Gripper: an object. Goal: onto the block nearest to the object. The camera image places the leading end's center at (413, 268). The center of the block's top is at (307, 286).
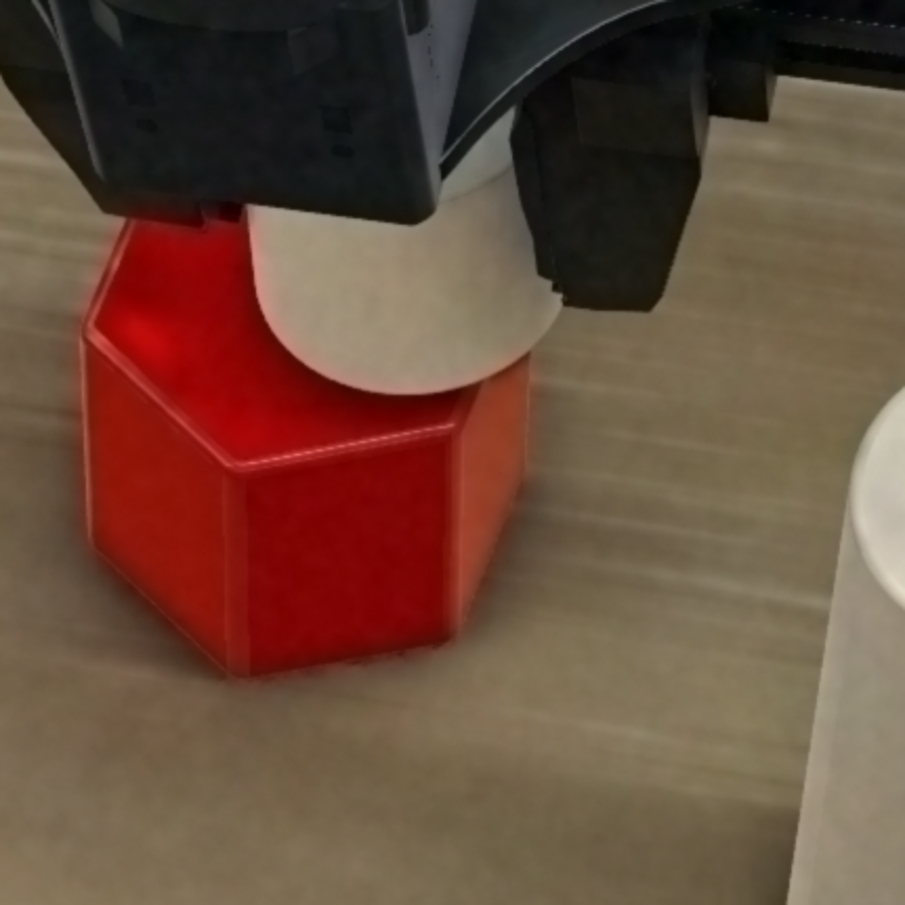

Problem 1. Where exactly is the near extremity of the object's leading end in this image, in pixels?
(415, 398)
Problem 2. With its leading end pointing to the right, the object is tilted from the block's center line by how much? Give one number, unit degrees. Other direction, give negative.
3
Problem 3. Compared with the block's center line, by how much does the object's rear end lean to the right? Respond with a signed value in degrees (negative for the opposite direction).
-3
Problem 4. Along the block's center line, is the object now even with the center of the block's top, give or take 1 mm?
no
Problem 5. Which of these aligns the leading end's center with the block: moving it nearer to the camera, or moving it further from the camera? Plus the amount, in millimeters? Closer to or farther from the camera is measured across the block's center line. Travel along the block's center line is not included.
further, 1.9 mm
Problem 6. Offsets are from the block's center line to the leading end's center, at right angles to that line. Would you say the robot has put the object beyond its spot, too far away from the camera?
No
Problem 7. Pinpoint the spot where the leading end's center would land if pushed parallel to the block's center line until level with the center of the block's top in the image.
(413, 302)
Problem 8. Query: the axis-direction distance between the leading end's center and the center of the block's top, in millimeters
5.8 mm
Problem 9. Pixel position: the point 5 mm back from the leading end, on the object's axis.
(410, 236)
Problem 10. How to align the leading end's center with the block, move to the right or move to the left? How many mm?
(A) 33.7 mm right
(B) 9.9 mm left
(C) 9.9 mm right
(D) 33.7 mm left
B
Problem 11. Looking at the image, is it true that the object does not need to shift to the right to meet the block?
Yes
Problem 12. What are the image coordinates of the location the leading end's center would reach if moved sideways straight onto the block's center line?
(306, 253)
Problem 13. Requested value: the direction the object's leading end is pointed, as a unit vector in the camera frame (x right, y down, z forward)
[0.13, 0.54, 0.83]
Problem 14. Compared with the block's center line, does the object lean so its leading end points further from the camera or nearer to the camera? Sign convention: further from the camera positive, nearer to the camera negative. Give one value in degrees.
-4
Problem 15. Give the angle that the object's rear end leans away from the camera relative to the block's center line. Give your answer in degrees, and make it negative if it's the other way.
4
